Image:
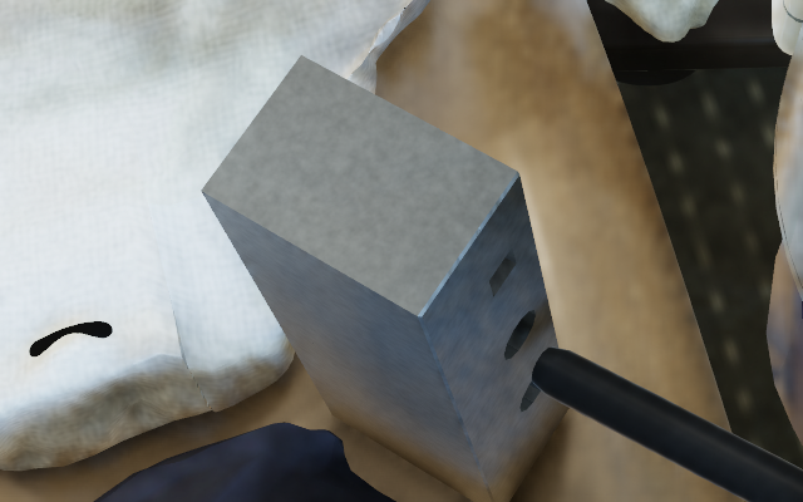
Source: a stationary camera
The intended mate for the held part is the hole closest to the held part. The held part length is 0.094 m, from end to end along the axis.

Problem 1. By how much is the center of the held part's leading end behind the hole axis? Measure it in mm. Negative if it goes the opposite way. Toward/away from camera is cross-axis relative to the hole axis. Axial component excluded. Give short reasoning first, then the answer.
Leading end at [543, 365], hole at [519, 334]
Gap along the axis ≈ 8.9 mm
Pushed straight in, it lands at [508, 345]
Its miss has a component of 4.4 px toward the viewer
Scale that way ≈ 1.23 px/mm
Offset = 4.4 / 1.23 = 3.6 mm
Answer: -3.6

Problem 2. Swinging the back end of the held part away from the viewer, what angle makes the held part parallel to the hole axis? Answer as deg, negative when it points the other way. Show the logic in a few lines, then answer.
If it were straight, the held part would be seen about 76° from end-on
It's seen about 68° from end-on
Its back end leans 76 - 68 = 8° toward the viewer, so its leading end points away from the viewer
Answer: 8

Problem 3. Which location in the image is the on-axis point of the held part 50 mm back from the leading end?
[744, 470]

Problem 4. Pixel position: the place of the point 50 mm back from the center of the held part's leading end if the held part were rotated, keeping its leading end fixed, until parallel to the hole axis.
[745, 481]
